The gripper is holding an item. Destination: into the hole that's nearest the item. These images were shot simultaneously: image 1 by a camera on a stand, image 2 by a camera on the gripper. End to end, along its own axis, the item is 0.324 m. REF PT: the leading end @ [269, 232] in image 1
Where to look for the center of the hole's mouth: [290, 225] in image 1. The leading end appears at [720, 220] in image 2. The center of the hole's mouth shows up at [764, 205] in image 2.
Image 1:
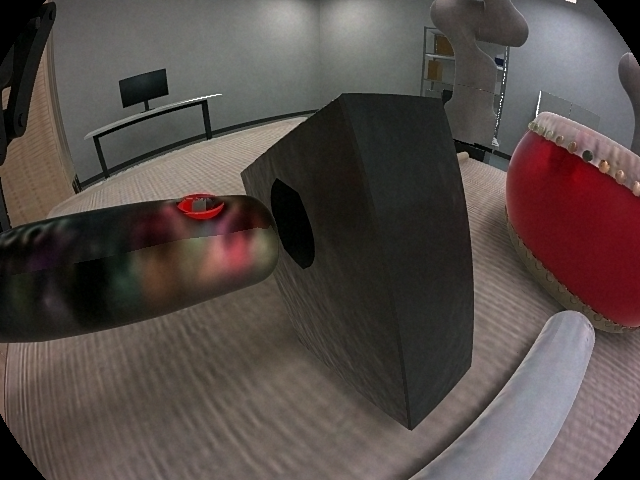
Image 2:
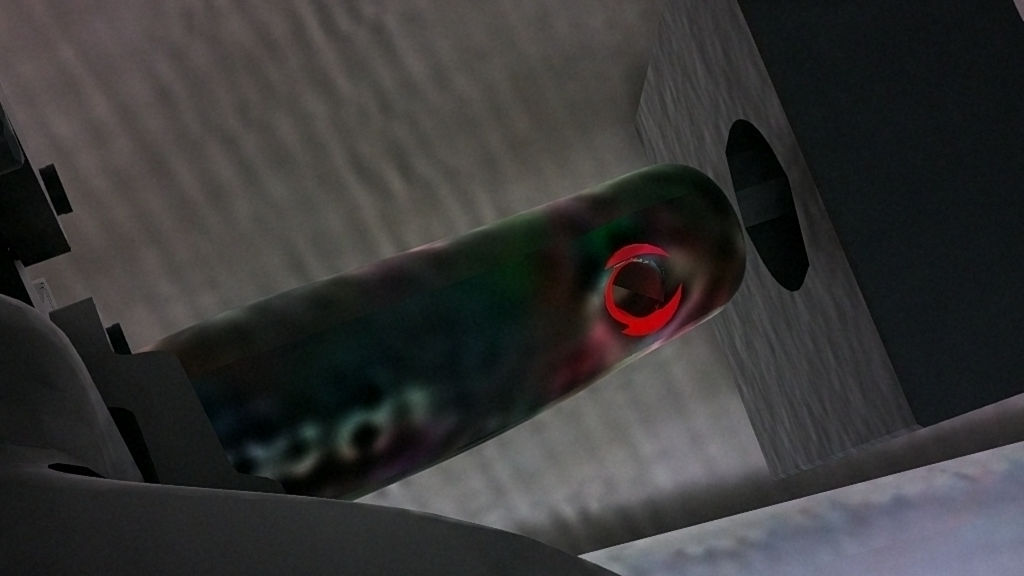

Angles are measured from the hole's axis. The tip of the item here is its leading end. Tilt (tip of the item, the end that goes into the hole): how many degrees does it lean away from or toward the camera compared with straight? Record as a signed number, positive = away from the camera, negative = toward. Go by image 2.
9°
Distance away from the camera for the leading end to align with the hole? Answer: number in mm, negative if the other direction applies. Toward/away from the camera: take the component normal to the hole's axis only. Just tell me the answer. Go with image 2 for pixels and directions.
0.1
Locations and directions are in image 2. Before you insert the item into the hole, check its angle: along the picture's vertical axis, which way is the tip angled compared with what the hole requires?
Up
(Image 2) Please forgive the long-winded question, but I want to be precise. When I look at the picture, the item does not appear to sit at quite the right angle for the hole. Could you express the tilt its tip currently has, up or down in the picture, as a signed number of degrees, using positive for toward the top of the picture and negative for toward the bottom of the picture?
+6°
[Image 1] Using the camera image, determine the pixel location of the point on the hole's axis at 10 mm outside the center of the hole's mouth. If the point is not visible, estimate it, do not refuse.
[261, 235]
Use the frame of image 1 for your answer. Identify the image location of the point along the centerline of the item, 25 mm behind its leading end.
[189, 252]
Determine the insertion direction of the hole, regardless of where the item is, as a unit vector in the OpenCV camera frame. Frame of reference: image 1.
[0.82, -0.35, 0.45]
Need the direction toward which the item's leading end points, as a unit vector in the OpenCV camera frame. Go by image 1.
[0.78, -0.22, 0.58]
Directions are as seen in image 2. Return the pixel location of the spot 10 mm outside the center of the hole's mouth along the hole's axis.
[704, 225]
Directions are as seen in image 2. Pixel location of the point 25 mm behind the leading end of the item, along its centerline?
[580, 285]
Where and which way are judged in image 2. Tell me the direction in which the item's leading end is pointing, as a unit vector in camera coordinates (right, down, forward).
[0.89, -0.40, 0.22]
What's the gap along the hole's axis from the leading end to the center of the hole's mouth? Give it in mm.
7.4 mm
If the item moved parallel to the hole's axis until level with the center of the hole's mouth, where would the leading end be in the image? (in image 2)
[765, 205]
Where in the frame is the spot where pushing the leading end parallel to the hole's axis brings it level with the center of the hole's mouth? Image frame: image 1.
[290, 224]
